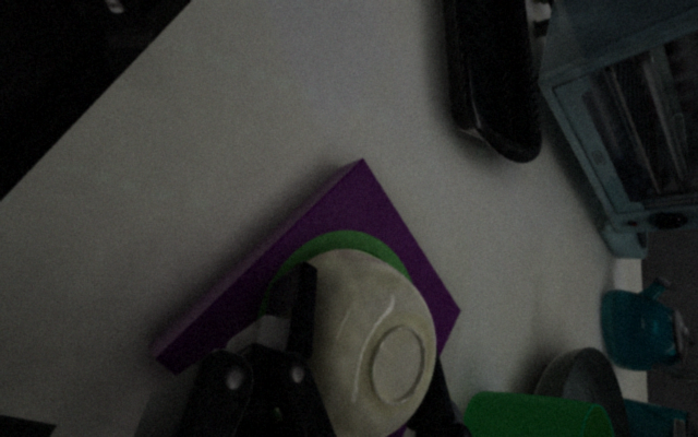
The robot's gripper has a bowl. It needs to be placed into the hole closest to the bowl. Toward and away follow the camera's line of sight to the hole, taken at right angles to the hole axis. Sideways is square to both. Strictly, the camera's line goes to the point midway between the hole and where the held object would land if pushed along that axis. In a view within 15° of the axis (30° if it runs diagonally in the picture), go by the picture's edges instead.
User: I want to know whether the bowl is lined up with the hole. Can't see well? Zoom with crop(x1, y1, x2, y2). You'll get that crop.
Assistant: crop(140, 127, 450, 437)
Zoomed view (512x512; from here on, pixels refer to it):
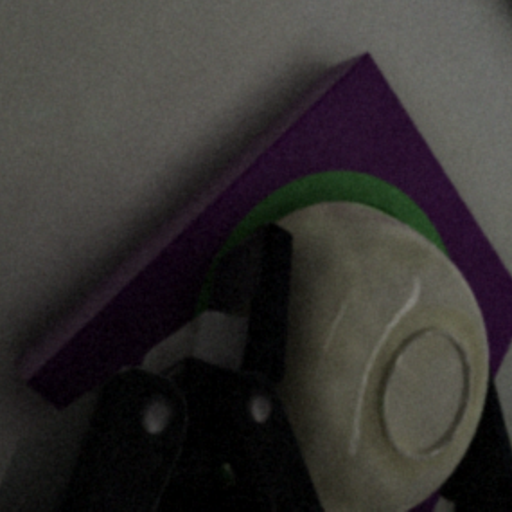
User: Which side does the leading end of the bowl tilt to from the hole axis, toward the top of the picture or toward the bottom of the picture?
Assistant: Up
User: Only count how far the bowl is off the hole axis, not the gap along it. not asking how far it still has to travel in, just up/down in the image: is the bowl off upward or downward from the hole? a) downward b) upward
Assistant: a
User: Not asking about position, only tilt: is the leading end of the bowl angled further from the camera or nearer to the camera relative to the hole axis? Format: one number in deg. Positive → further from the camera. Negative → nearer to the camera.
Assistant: 0.5
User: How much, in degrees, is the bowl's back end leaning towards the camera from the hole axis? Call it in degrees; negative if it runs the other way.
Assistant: 0.5
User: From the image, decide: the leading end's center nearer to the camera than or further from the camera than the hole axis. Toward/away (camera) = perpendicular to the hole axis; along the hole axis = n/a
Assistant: Nearer
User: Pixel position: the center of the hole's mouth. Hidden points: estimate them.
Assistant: (352, 342)
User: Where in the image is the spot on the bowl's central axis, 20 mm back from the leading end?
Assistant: (381, 367)
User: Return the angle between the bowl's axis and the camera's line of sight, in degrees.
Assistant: 38.8
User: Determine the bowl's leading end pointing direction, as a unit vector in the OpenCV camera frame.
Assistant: [-0.59, 0.03, 0.81]
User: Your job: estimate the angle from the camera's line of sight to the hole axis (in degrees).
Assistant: 40.5
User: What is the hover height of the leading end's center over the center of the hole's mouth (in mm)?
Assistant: 5.7
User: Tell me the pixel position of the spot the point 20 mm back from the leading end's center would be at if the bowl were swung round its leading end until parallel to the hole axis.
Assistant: (384, 359)
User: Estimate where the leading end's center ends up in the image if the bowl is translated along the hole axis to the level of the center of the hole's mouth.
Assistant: (324, 342)
